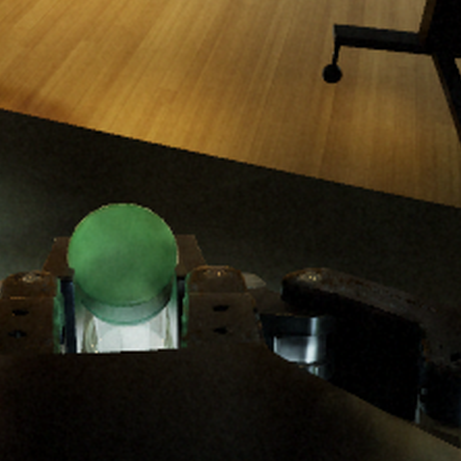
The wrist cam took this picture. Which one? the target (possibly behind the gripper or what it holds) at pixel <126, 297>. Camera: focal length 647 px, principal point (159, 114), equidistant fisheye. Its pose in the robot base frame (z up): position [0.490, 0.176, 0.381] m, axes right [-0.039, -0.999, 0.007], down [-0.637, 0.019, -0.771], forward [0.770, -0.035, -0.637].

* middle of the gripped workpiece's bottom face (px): (125, 280)
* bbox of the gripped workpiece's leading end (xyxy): [77, 235, 173, 327]
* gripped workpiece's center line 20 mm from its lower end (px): (122, 256)
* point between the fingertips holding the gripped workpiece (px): (125, 272)
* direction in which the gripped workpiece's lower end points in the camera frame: [-0.02, 0.51, 0.86]
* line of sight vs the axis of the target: 34°
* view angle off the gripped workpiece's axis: 16°
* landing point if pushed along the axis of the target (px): (126, 292)

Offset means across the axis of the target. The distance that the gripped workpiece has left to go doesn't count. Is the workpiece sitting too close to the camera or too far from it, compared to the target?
Too far

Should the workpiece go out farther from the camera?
No

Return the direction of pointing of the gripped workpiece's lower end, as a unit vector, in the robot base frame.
[0.33, 0.00, -0.94]

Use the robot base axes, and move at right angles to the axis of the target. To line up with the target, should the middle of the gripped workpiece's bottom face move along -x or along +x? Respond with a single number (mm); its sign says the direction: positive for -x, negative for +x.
+2

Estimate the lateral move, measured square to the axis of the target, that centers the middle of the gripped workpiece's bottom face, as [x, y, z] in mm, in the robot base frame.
[-1.6, -0.2, 0.0]

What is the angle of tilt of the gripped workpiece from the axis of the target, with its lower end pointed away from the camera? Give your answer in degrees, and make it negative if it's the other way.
+20

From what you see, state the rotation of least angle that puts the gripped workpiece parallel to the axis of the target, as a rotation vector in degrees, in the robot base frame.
[0, 20, 0]
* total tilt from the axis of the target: 20°
